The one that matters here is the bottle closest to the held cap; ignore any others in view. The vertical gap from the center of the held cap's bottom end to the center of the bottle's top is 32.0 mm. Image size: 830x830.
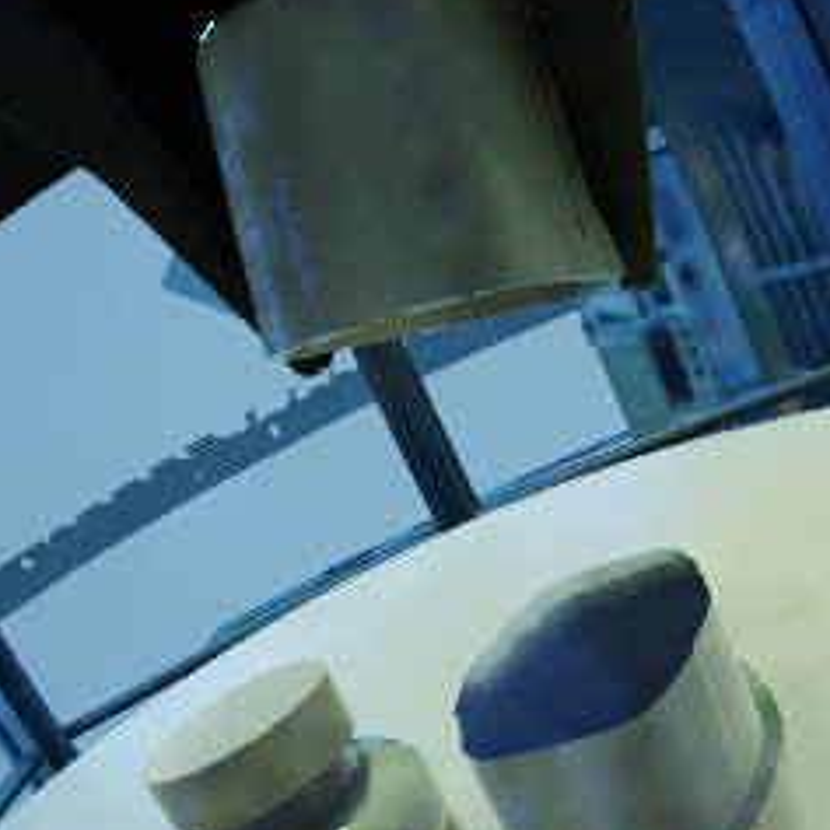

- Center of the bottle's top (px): (585, 634)
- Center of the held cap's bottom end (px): (468, 313)
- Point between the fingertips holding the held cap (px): (464, 299)
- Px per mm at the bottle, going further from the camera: 3.7
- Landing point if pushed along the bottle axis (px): (598, 618)
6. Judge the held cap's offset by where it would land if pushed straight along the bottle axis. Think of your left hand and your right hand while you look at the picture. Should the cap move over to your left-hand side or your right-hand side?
It should move over to the left-hand side.
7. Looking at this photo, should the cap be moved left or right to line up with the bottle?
It should be moved left.
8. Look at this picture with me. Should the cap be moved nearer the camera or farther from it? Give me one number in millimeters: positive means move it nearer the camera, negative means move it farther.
+2.7 mm
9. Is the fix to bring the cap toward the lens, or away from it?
Toward the lens, 2.7 mm.
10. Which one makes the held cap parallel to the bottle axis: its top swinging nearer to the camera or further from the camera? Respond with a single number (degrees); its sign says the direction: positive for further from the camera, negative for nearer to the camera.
-0.4
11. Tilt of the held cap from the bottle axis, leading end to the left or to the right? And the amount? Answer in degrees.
9.6 degrees left
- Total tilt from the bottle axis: 9.6 degrees
